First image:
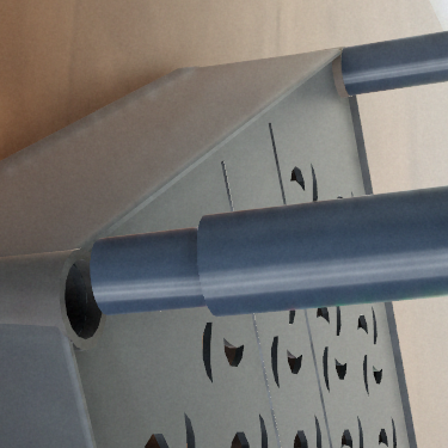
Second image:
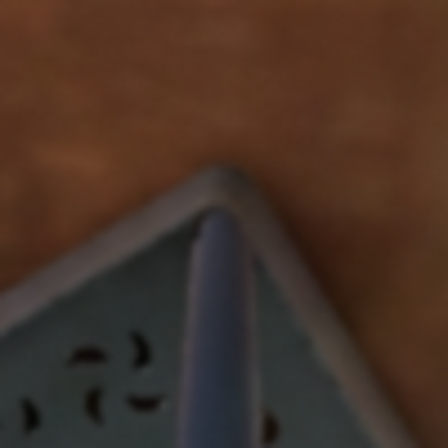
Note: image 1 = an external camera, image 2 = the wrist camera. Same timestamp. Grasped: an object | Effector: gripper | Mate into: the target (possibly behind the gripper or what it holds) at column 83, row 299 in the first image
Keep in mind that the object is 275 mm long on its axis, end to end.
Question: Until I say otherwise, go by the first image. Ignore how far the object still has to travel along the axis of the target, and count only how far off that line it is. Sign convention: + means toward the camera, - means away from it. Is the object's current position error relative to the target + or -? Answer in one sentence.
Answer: The error is +.
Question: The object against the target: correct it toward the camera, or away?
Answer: away
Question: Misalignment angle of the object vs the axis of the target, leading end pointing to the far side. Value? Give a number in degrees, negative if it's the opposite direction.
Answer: -6
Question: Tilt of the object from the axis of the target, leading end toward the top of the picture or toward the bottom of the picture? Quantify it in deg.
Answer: Down, 2°
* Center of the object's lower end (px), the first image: [104, 276]
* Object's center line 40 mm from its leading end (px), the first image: [353, 250]
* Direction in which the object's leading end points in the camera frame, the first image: [-0.92, 0.13, 0.36]
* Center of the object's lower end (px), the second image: [222, 232]
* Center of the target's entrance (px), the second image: [212, 234]
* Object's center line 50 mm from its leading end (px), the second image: [221, 297]
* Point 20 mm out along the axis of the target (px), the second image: [207, 251]
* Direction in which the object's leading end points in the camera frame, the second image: [0.03, -0.43, 0.90]
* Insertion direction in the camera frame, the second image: [0.09, -0.34, 0.94]
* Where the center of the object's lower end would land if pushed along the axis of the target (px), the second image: [223, 229]
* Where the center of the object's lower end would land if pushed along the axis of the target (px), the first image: [80, 278]
